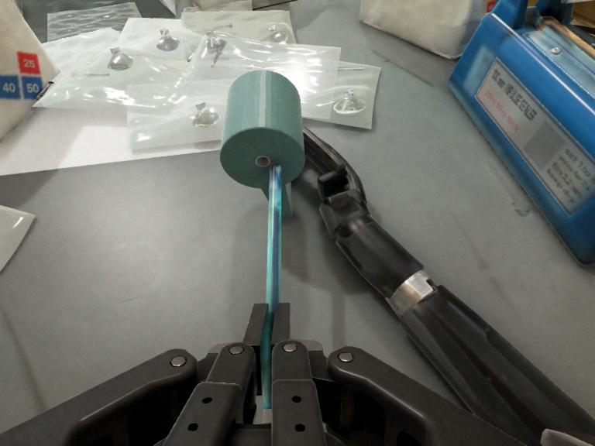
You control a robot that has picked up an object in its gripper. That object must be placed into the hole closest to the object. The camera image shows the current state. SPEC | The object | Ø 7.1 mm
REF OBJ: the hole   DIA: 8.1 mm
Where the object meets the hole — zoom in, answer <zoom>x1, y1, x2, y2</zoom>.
<zoom>240, 130, 340, 230</zoom>
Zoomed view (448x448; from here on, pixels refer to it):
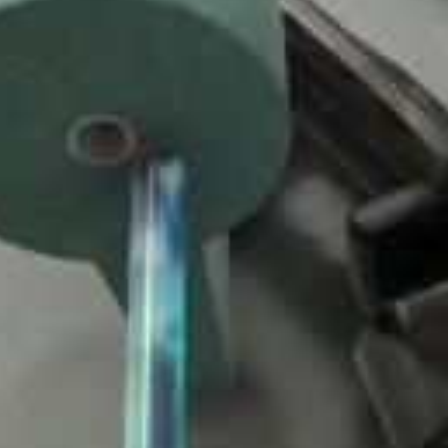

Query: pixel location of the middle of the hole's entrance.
(101, 141)

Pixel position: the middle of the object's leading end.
(158, 162)

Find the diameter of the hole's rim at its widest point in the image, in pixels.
60 px

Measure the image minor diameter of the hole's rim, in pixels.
42 px

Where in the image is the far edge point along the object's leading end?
(158, 178)

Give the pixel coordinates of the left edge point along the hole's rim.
(71, 140)

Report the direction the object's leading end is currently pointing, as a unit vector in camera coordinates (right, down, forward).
[-0.02, -0.86, 0.51]

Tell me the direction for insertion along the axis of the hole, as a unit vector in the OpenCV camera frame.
[-0.04, -0.82, 0.58]

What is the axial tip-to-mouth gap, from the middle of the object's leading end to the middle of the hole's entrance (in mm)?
3.1 mm

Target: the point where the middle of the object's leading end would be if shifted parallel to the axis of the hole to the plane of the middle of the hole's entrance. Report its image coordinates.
(158, 146)

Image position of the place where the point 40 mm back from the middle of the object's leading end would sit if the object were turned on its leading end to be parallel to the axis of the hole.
(160, 396)

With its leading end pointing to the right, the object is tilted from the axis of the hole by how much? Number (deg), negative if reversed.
1

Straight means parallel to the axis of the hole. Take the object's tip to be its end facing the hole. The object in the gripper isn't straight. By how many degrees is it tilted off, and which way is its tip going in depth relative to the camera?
5°, tip toward the camera

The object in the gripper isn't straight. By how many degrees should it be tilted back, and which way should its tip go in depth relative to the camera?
5°, tip away from the camera

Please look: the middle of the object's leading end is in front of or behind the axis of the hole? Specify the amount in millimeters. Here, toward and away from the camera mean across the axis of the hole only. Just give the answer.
Behind, 0.8 mm

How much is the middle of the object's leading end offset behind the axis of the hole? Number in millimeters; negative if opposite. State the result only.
0.8
